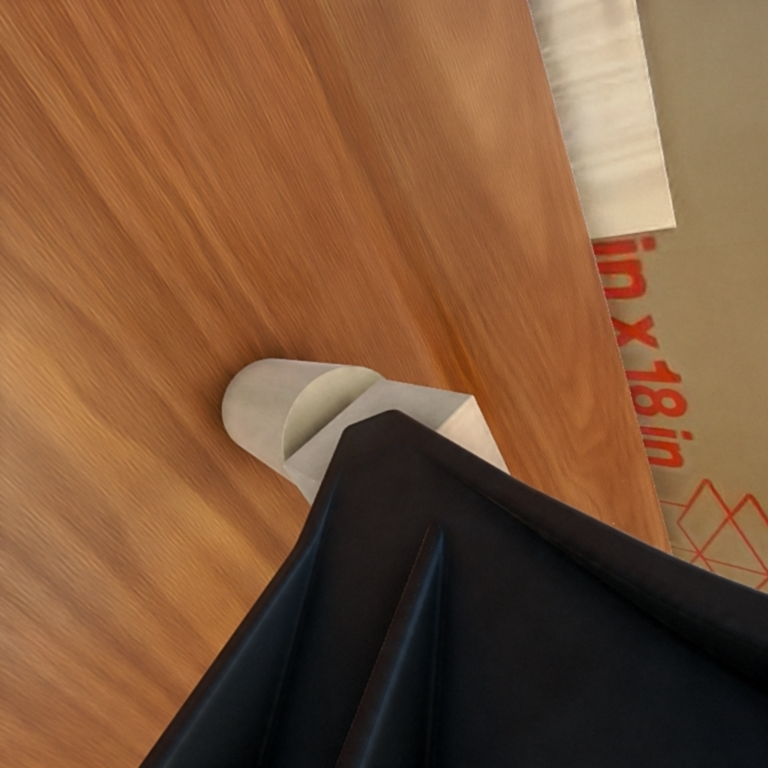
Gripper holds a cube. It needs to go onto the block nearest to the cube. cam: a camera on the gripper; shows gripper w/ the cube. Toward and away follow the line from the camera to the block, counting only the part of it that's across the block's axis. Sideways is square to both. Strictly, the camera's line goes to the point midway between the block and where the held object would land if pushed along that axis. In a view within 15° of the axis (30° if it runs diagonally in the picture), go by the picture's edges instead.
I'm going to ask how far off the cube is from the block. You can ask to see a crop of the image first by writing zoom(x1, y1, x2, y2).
zoom(190, 350, 490, 650)
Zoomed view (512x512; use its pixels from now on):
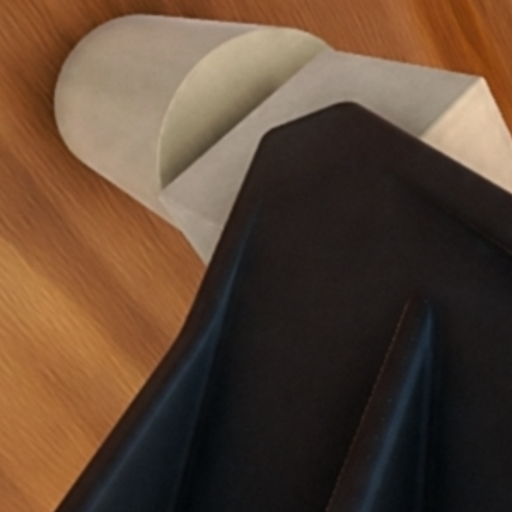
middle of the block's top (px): (268, 144)
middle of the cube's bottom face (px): (298, 205)
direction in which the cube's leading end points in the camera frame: [-0.60, -0.13, 0.79]
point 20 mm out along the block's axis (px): (356, 191)
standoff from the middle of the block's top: 7 mm
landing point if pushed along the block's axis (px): (269, 187)
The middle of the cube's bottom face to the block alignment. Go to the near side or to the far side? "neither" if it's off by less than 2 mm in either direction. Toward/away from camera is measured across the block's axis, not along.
near side
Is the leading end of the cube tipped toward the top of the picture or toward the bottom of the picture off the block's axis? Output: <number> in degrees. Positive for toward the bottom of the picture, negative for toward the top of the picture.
5
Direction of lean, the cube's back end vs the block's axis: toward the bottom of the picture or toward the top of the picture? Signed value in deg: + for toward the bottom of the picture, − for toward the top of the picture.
-5
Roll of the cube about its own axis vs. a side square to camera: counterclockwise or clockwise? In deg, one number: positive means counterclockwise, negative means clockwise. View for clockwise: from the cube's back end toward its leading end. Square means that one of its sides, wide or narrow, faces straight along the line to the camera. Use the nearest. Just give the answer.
-28
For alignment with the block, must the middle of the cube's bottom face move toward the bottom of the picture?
no
